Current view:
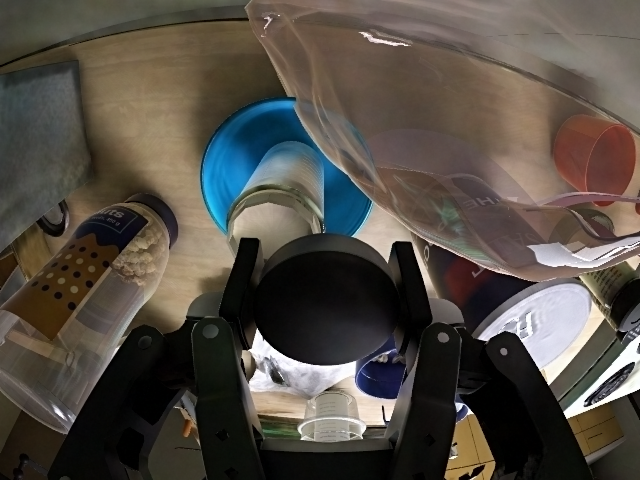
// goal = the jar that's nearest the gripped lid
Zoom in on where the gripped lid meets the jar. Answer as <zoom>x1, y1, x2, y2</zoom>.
<zoom>130, 60, 490, 420</zoom>
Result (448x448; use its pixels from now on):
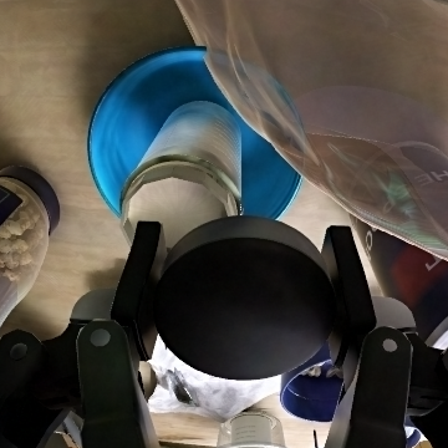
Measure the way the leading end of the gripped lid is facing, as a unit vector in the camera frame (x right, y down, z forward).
[0.01, -0.43, 0.91]
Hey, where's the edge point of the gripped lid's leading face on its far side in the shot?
x=231, y=353
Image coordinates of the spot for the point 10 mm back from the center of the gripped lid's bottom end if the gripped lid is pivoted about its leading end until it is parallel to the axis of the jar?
x=244, y=317
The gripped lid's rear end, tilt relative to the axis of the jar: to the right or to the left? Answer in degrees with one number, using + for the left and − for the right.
1
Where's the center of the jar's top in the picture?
x=176, y=227
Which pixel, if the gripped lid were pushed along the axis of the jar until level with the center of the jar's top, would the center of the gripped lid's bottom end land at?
x=244, y=227
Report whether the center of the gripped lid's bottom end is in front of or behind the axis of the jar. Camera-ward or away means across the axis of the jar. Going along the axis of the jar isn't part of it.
In front
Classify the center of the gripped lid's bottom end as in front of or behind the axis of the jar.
In front
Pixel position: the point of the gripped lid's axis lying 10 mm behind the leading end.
x=244, y=314
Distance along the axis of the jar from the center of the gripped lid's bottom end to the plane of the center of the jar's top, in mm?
35.5 mm
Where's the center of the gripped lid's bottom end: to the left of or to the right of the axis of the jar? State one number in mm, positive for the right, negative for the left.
24.9
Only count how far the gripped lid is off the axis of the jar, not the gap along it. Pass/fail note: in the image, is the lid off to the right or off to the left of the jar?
Off to the right
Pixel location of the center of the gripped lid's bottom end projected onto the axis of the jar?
x=159, y=291
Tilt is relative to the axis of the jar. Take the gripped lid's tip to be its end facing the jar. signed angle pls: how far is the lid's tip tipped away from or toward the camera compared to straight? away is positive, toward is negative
+7°
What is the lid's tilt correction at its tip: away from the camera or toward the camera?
The tip needs 7° toward the camera.
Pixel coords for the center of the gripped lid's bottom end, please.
x=244, y=293
